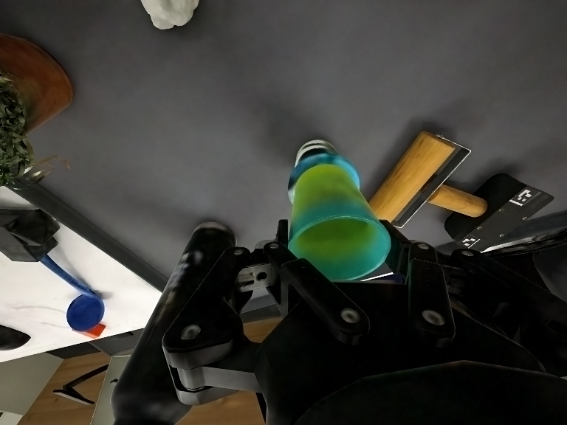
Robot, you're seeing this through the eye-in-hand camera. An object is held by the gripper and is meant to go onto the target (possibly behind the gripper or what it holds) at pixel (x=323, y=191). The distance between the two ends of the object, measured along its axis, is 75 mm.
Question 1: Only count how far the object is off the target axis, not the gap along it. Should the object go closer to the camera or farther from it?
Farther
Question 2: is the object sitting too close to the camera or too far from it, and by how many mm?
too close to the camera, 14 mm
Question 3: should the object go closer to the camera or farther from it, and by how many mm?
farther from the camera, 14 mm
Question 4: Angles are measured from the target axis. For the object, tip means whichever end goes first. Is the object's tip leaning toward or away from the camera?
It's leaning toward the camera.
